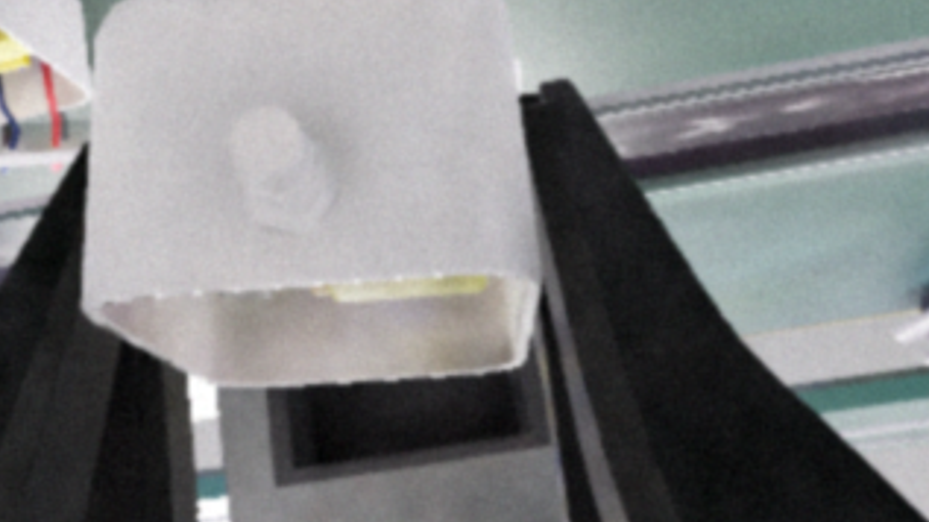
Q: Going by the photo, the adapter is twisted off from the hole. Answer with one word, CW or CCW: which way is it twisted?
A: CW
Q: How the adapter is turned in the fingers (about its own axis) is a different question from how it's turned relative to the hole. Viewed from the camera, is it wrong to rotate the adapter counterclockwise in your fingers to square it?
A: No
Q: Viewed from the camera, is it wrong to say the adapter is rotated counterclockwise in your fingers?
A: Yes
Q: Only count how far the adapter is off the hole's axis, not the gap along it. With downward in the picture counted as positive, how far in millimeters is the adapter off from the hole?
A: -2.2 mm
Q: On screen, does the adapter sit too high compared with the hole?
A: Yes
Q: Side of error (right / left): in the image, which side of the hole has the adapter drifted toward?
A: Left
